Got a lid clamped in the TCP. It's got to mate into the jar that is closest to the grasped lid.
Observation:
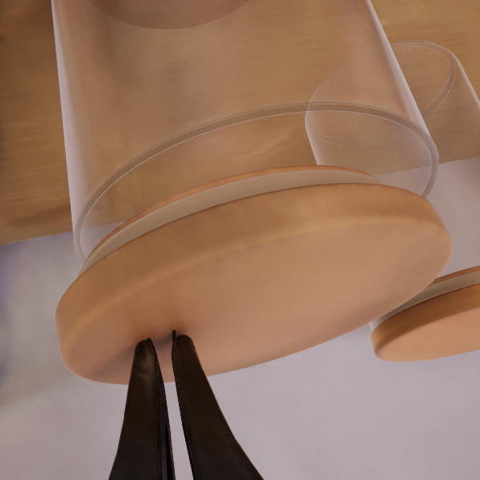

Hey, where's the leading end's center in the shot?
(239, 256)
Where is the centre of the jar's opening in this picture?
(256, 226)
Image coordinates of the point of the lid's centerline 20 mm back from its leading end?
(259, 322)
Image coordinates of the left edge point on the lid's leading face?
(90, 300)
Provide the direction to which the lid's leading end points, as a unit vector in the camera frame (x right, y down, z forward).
[-0.23, -0.87, 0.44]
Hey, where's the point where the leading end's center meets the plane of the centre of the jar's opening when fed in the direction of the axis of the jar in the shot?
(235, 239)
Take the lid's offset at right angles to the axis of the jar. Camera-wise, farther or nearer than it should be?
Farther
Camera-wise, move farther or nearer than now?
Nearer
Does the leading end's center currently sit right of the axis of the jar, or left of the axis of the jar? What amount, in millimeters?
left, 7 mm
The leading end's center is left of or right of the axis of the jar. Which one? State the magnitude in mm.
left, 7 mm
